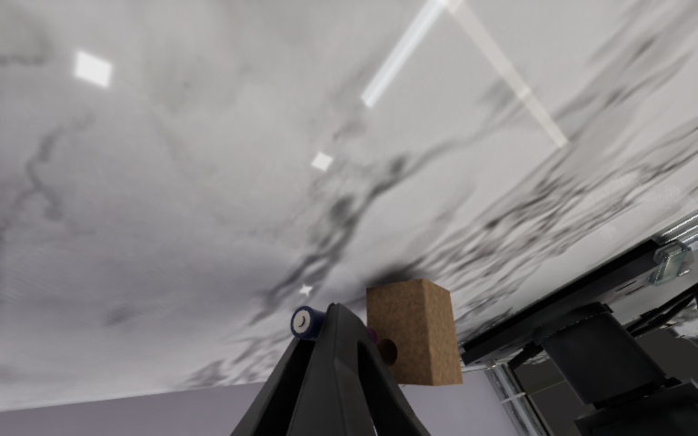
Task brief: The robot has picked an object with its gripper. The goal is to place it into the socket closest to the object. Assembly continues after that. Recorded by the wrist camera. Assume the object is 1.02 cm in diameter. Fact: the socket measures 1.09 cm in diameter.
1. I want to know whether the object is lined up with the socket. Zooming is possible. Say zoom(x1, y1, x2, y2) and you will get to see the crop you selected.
zoom(310, 300, 410, 400)
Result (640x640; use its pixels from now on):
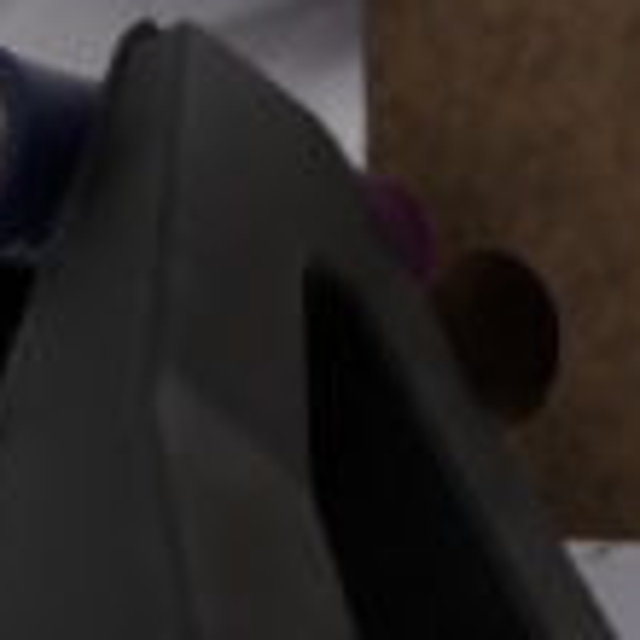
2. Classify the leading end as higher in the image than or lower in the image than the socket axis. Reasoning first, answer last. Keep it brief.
Leading end at (370, 255), socket at (486, 338)
Gap along the axis ≈ 2.7 mm
Pushed straight in, it lands at (393, 258)
Its miss has a component of 70.1 px toward the top of the picture
Scale that way ≈ 16.42 px/mm
Offset = 70.1 / 16.42 = 4.3 mm
Final answer: Higher
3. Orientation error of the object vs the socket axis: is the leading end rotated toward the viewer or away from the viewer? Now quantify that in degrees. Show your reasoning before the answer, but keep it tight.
If it were straight, the object would be seen about 36° from end-on
It's seen about 31° from end-on
Its rear end leans 36 - 31 = 5° toward the viewer, so its leading end points away from the viewer
Final answer: Away, 5°
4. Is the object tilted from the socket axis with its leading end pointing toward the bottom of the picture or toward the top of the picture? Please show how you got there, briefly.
Leading end at (370, 255)
30 mm back along its center line: (101, 181)
If it were straight, that would be at (59, 214)
The difference has a component of 37.1 px toward the top of the picture
At about 19.31 px/mm, that's 37.1 / 19.31 = 1.9 mm
Its rear end leans asin(1.9 / 30) = 4° that way, so its leading end points toward the bottom of the picture
Final answer: Down
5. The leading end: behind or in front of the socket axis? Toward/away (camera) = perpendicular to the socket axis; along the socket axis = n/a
Behind
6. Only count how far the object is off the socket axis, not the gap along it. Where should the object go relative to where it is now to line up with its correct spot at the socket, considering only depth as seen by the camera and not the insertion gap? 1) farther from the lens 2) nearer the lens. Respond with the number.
2
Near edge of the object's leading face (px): (438, 262)
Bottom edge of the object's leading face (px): (362, 338)
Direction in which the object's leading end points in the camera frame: [0.54, 0.44, 0.72]
